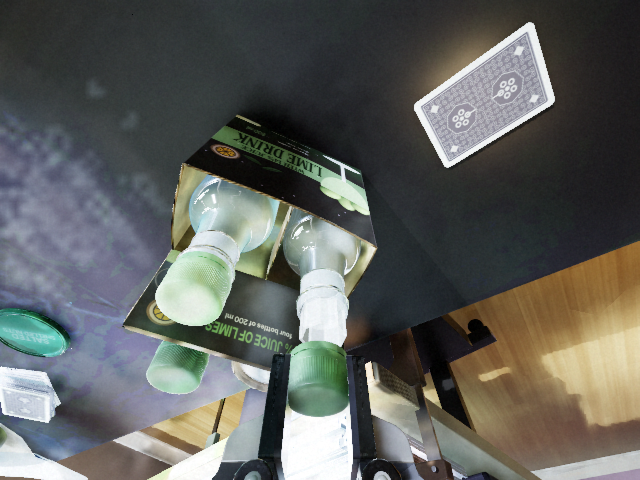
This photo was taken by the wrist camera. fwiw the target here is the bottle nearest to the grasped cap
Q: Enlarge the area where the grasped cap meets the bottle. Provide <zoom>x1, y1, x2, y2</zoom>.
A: <zoom>270, 280, 410, 420</zoom>
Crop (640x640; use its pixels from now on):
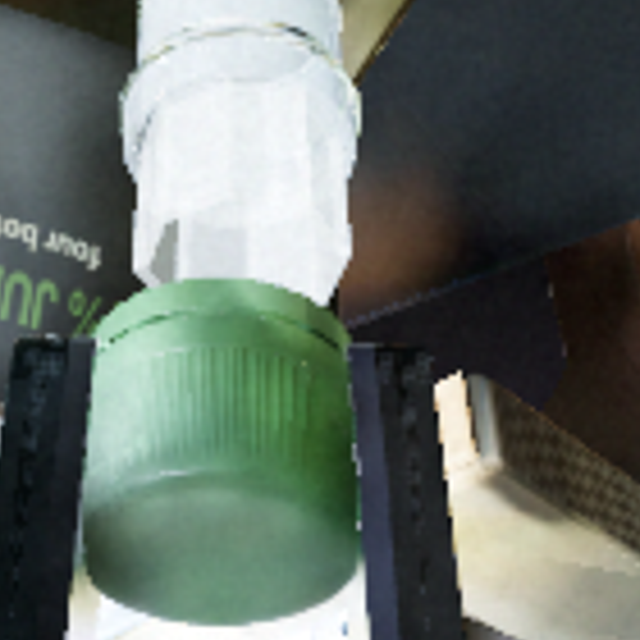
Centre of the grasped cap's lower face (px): [220, 359]
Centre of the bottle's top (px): [240, 261]
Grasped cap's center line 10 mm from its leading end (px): [220, 460]
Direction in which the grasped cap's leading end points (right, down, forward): [0.00, -0.56, 0.83]
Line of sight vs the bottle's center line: 52 degrees
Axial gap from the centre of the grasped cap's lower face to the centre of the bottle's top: 5.9 mm
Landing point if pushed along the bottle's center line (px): [221, 305]
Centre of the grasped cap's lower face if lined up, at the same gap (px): [241, 315]
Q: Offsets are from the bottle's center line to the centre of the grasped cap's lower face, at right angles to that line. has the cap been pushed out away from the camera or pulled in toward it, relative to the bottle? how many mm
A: pushed out away from the camera, 6.7 mm
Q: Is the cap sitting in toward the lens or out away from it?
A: out
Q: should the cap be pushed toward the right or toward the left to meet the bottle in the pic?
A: toward the right
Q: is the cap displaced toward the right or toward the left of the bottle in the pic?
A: toward the left
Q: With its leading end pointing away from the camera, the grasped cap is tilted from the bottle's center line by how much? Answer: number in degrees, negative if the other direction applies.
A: 0
